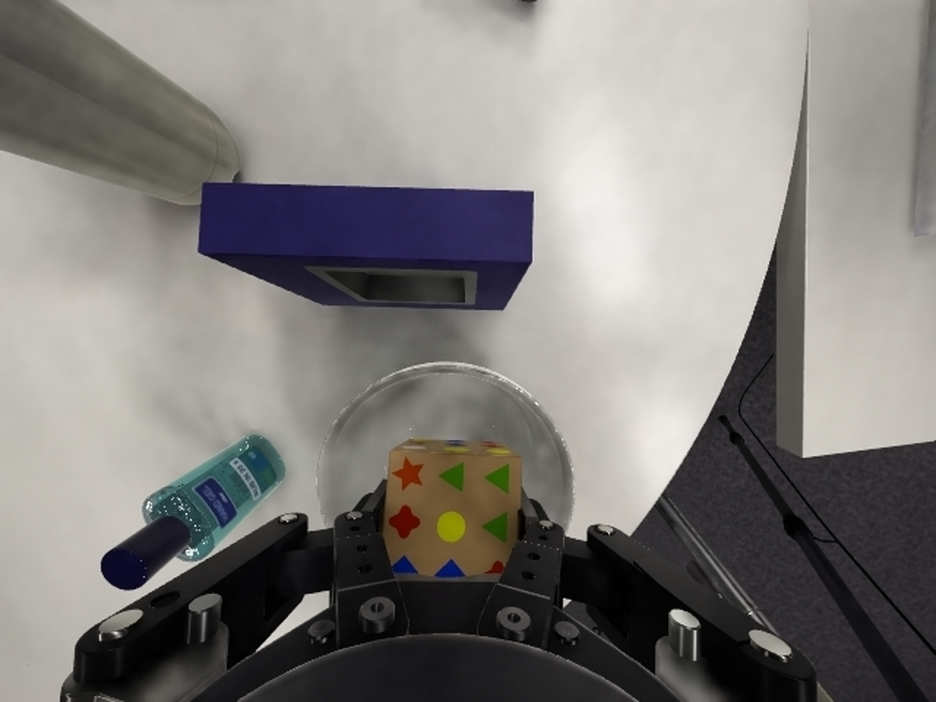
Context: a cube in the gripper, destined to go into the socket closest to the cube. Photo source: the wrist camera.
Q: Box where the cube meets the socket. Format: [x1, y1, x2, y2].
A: [200, 210, 650, 660]
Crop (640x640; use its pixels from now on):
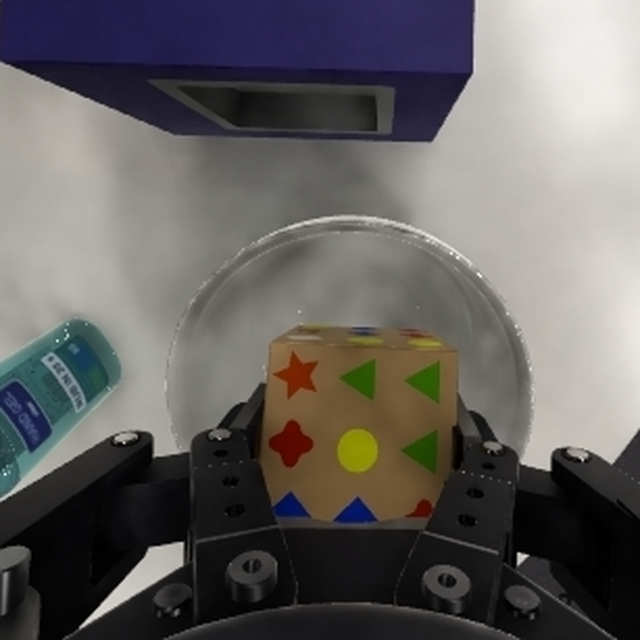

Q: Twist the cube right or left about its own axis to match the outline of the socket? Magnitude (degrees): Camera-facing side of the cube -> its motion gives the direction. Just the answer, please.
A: left, 1.9 degrees

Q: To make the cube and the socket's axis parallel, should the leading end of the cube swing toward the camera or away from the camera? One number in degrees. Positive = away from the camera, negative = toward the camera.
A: -6.8

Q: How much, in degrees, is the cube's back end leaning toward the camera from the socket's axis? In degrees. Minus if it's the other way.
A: 6.8

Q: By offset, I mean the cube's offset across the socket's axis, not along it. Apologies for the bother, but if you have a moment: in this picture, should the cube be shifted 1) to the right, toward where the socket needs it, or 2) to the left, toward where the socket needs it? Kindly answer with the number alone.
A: 2

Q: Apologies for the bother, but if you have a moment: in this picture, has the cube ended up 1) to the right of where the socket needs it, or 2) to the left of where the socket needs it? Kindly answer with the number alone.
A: 1
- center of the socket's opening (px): x=293, y=112
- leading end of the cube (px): x=364, y=332
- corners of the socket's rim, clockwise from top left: x=171, y=85, x=375, y=91, x=378, y=131, x=236, y=127
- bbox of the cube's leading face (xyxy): [268, 322, 458, 346]
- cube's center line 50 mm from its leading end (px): x=357, y=494
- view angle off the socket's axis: 77.2 degrees
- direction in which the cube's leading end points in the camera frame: [0.03, -0.99, 0.17]
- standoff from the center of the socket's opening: 74 mm
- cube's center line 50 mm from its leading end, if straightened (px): x=359, y=485
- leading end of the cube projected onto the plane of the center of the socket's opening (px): x=371, y=115
